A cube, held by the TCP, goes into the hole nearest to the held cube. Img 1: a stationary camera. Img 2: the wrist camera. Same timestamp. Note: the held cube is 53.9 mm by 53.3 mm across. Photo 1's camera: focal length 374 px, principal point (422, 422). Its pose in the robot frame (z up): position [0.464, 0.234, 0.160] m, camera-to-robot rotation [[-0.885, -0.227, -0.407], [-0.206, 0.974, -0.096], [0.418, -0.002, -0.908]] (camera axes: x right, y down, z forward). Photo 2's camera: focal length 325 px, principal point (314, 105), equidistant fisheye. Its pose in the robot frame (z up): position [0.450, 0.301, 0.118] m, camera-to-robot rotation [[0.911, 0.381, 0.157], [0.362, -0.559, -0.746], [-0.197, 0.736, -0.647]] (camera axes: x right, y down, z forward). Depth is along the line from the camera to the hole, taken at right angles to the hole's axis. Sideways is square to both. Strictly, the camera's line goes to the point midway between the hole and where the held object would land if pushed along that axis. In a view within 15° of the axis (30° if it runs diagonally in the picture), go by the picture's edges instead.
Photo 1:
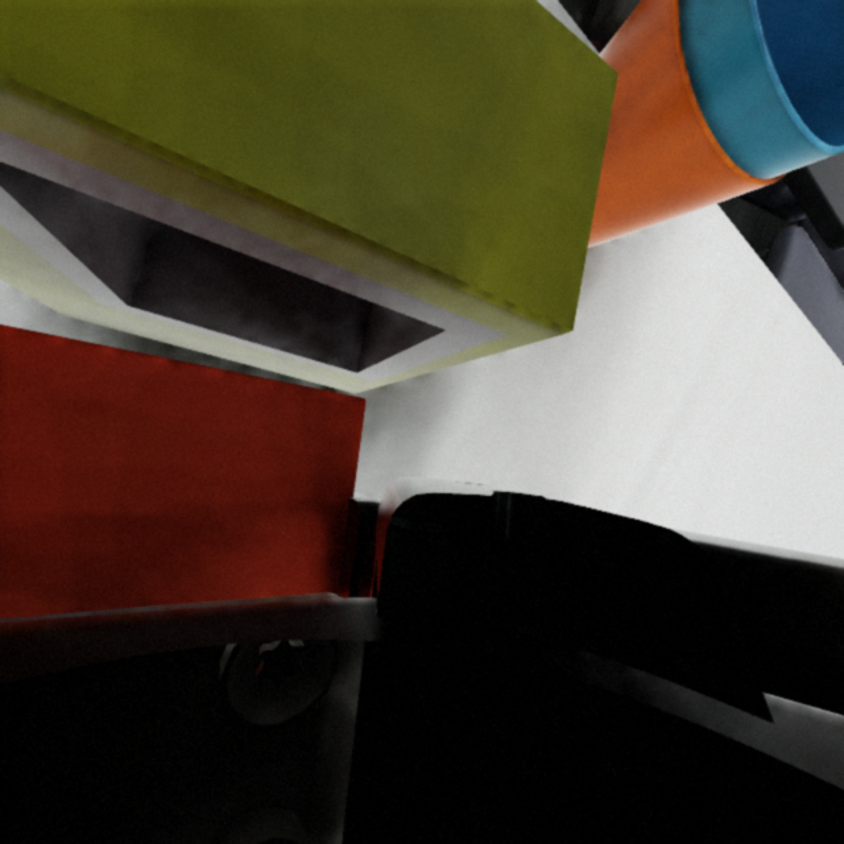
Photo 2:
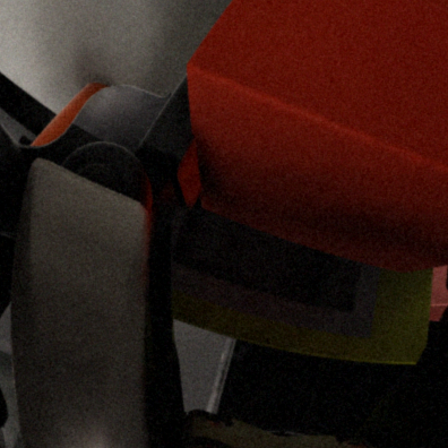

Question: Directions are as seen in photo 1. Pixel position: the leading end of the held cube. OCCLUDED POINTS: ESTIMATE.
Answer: (202, 391)

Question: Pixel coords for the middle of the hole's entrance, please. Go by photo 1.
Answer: (256, 315)

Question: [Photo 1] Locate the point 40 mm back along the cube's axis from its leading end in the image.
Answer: (162, 593)

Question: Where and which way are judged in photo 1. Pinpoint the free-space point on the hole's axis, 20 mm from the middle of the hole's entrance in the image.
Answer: (229, 417)

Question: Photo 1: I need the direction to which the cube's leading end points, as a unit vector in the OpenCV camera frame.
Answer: [0.11, -0.98, 0.15]

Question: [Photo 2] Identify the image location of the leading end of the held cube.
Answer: (333, 154)

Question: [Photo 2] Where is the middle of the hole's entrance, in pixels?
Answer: (283, 202)

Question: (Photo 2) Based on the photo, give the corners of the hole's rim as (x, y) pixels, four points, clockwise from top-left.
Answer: (227, 99), (374, 158), (353, 313), (159, 256)

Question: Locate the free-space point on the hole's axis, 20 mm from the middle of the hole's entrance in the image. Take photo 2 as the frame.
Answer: (307, 177)

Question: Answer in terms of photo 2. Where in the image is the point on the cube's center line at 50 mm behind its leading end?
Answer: (436, 27)

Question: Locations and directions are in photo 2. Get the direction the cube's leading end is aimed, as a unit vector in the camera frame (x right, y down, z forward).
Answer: [-0.28, 0.51, 0.81]

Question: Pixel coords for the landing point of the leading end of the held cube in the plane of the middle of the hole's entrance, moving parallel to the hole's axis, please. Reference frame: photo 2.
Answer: (312, 176)

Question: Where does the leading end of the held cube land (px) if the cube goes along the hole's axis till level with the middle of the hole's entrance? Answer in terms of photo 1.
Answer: (222, 319)

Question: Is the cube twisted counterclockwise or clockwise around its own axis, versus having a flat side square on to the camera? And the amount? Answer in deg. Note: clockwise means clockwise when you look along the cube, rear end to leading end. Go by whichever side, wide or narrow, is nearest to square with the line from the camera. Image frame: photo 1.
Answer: counterclockwise, 4 degrees

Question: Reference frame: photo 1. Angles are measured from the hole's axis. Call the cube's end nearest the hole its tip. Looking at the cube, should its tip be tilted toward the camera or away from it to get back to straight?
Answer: toward

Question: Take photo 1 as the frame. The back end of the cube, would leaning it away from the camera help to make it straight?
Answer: Yes

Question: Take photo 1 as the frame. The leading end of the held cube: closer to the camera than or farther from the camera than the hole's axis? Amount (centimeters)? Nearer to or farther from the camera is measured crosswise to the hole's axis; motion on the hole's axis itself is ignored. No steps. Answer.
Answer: farther, 1.23 cm

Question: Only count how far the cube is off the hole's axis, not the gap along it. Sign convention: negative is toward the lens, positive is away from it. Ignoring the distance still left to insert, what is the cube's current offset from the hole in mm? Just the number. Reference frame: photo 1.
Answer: 12.3

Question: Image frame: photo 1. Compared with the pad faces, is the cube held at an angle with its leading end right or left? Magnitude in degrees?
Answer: right, 1 degree

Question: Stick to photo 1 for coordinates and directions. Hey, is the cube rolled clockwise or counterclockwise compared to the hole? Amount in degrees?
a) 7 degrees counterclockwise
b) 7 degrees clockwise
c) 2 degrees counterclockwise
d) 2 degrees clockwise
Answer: d

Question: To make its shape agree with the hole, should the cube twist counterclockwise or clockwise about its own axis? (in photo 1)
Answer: counterclockwise

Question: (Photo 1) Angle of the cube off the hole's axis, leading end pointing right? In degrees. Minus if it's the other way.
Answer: -3

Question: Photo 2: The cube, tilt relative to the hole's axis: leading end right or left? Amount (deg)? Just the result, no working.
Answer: right, 5 degrees

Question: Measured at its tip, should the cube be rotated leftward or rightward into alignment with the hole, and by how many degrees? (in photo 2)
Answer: Leftward, 5°

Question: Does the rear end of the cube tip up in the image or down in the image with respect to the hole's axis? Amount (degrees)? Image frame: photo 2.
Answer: down, 4 degrees
